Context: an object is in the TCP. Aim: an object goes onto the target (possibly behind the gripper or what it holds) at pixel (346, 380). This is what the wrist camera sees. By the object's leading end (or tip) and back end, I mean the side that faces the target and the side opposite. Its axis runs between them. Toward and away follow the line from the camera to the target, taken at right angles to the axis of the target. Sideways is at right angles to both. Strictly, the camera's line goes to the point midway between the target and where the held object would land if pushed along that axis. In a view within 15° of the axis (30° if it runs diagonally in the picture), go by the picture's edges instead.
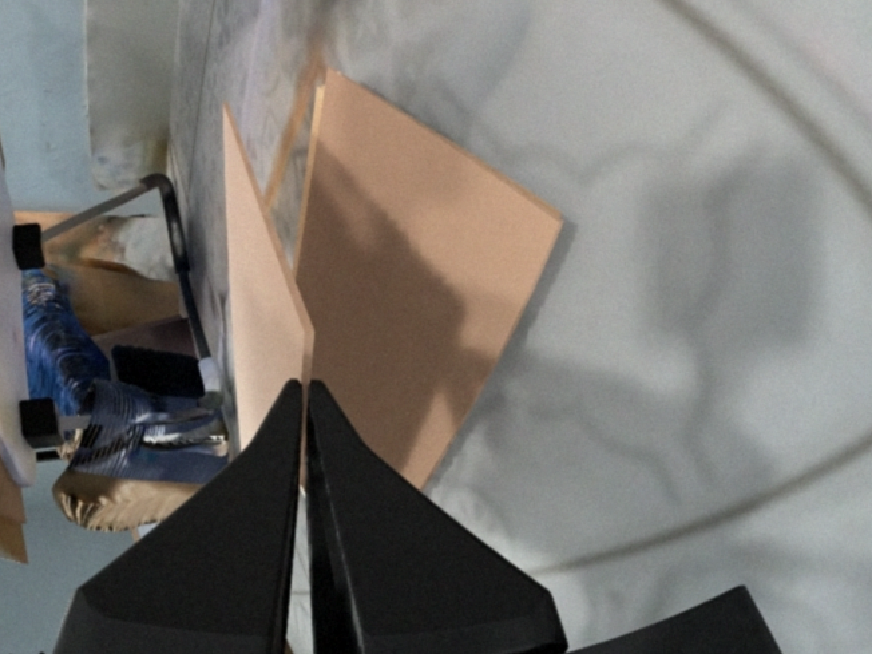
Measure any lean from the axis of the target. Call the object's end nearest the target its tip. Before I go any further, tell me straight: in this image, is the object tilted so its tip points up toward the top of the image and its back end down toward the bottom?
No
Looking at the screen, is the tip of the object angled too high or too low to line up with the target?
Too low
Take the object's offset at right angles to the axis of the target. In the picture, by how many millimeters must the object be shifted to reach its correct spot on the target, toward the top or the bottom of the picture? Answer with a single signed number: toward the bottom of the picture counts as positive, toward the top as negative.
-13.5 mm
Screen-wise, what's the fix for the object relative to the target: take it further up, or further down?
Take it further up on the screen.
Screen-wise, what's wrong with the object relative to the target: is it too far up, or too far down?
It's too far down on the screen.
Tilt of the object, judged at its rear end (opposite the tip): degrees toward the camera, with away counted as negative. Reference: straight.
-9°
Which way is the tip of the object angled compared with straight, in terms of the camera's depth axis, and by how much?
Toward the camera, 9°
